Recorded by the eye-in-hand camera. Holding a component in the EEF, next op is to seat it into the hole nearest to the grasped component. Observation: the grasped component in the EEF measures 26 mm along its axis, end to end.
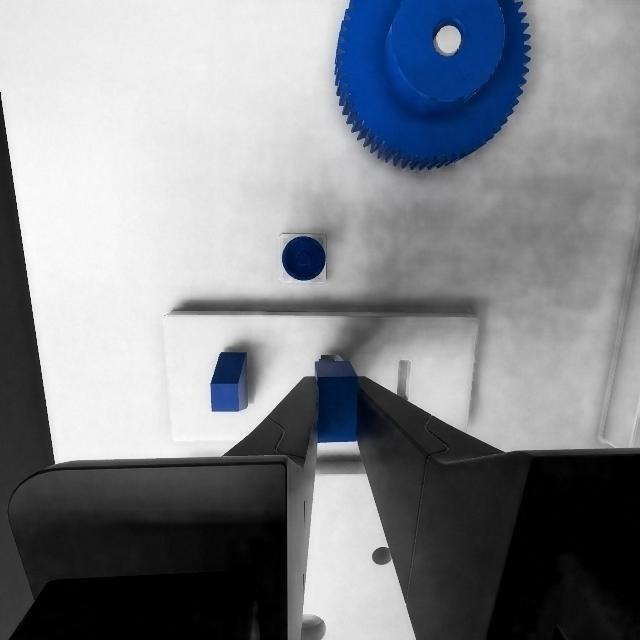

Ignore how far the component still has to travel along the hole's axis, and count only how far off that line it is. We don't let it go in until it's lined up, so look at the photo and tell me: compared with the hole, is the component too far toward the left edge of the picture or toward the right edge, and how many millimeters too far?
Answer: Toward the left edge, 2 mm
